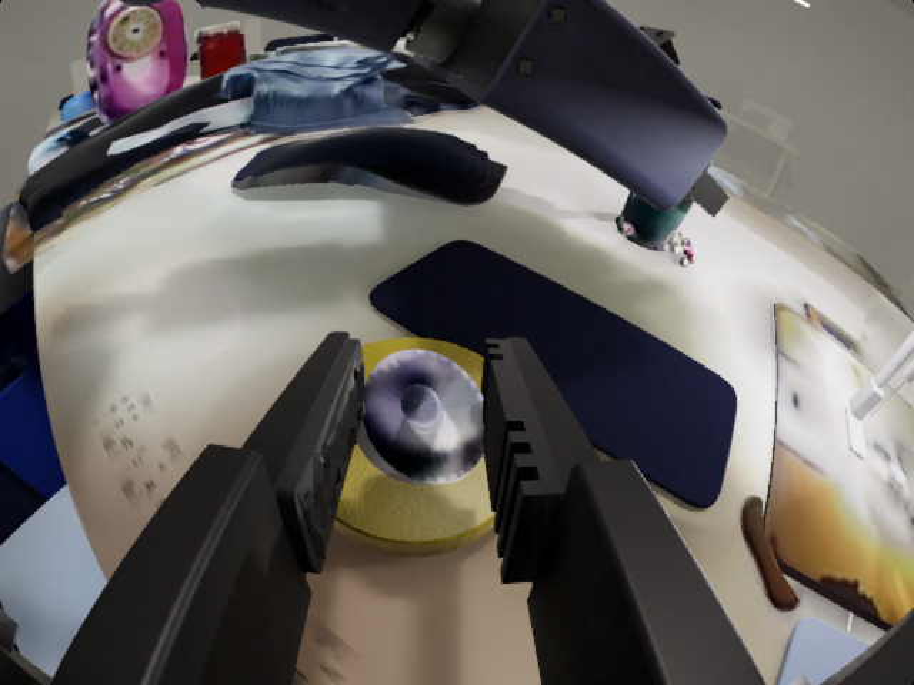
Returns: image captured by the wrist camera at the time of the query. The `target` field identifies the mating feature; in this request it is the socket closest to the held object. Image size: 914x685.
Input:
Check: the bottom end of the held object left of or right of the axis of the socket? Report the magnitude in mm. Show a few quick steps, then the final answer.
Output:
Lower end at (428, 423), socket at (413, 423)
Gap along the axis ≈ 23.3 mm
Pushed straight in, it lands at (424, 474)
Its miss has a component of 13.4 px right
Scale that way ≈ 3.96 px/mm
Offset = 13.4 / 3.96 = 3.4 mm
Answer: Right, 3.4 mm

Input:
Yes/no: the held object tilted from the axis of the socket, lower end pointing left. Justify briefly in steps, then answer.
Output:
Lower end at (428, 423)
10 mm back along its center line: (427, 417)
If it were straight, that would be at (431, 393)
The difference has a component of 3.0 px left
At about 5.83 px/mm, that's 3.0 / 5.83 = 0.5 mm
Its top leans asin(0.5 / 10) = 3° that way, so its lower end points right
Answer: No

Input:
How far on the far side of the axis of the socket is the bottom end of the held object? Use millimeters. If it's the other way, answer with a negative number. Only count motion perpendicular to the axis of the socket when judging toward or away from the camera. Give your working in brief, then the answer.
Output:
Lower end at (428, 423), socket at (413, 423)
Gap along the axis ≈ 23.3 mm
Pushed straight in, it lands at (424, 474)
Its miss has a component of 50.3 px towards the camera
Scale that way ≈ 3.42 px/mm
Offset = 50.3 / 3.42 = 14.7 mm
Answer: -14.7

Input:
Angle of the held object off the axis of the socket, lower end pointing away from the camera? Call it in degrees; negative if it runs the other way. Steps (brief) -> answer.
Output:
If it were straight, the held object would be seen about 32° from end-on
It's seen about 6° from end-on
Its top leans 32 - 6 = 26° towards the camera, so its lower end points away from the camera
Answer: 26

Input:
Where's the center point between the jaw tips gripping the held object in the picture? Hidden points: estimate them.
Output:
(426, 376)
